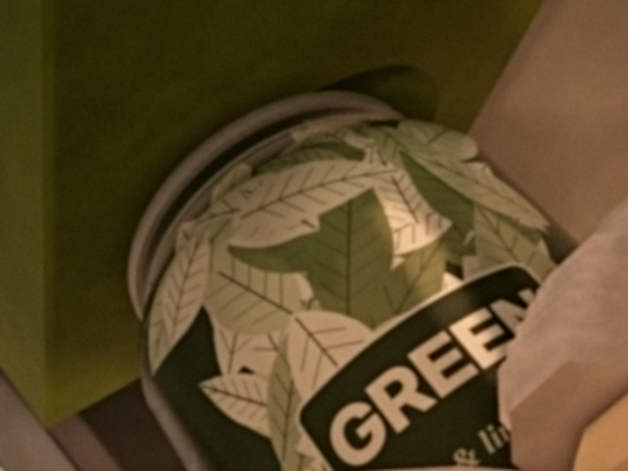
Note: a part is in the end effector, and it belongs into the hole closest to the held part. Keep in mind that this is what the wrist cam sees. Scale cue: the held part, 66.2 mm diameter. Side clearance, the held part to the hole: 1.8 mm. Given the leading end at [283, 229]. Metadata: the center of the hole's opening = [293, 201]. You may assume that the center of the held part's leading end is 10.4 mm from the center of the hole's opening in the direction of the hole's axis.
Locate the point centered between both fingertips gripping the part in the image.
[473, 431]

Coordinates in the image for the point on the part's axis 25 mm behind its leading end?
[362, 330]

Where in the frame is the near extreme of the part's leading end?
[205, 136]

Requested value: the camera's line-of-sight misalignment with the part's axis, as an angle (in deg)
51

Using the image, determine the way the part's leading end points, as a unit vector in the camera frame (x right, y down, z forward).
[-0.57, -0.68, 0.47]

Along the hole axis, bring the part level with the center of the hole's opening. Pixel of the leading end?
[246, 183]

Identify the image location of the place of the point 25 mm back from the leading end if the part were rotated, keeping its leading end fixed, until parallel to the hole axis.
[374, 345]

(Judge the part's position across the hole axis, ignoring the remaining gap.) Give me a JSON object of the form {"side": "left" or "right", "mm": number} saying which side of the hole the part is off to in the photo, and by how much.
{"side": "left", "mm": 4.6}

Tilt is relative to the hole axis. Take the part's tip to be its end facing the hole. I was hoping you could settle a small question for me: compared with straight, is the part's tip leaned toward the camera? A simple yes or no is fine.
No

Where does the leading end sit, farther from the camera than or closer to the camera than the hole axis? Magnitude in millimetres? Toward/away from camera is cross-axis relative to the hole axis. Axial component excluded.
20.5 mm closer

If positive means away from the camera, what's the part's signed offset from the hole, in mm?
-20.5 mm
